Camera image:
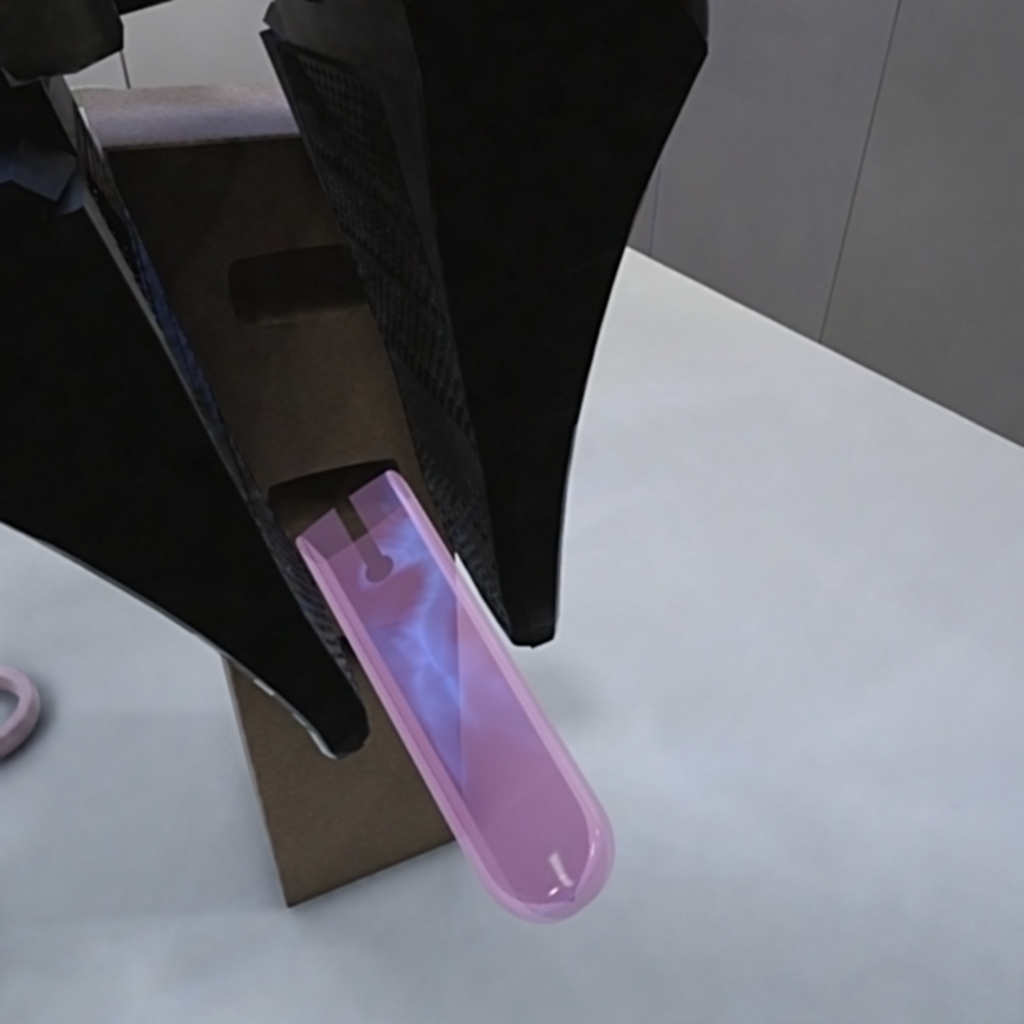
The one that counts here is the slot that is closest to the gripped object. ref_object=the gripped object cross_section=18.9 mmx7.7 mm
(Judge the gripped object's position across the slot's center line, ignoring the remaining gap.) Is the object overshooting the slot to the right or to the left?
right
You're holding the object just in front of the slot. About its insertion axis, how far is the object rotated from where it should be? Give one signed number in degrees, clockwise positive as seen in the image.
-28.4°
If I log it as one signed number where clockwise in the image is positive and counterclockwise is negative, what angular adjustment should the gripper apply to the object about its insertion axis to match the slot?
28.4°
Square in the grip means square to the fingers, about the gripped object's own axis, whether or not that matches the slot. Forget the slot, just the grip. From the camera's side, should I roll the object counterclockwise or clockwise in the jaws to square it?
clockwise
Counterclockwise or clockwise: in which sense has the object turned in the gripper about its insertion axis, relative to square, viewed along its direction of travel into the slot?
Counterclockwise
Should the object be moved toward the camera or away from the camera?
toward the camera
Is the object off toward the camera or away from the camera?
away from the camera
